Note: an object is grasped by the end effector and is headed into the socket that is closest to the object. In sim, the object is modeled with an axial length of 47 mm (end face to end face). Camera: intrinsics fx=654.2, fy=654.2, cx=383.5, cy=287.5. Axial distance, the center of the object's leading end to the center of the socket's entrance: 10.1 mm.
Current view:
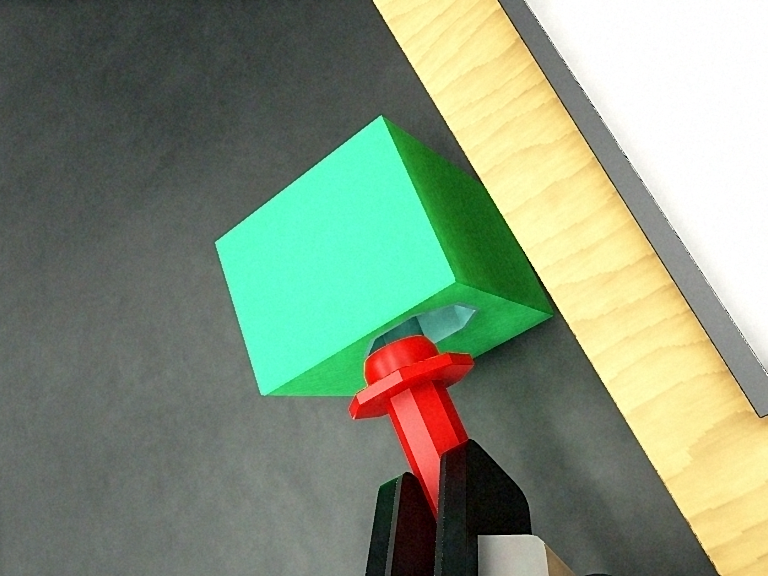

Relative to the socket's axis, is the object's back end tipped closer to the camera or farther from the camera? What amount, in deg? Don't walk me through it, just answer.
1° farther

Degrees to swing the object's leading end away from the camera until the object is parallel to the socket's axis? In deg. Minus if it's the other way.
1

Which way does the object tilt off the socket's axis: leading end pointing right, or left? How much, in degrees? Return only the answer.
2° left

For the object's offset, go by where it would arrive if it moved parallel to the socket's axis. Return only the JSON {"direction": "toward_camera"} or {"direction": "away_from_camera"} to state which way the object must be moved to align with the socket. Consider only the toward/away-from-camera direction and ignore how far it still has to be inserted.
{"direction": "away_from_camera"}

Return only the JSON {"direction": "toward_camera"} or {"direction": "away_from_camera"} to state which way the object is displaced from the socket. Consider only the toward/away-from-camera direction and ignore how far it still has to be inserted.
{"direction": "toward_camera"}

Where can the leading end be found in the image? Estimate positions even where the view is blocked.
(395, 350)

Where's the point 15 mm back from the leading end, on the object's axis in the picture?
(421, 410)

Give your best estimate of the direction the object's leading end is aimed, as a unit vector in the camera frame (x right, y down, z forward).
[-0.38, -0.86, 0.34]

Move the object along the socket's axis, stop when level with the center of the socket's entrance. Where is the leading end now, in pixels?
(380, 312)

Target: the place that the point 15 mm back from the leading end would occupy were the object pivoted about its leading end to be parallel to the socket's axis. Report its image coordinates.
(419, 411)

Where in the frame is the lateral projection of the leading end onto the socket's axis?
(435, 366)
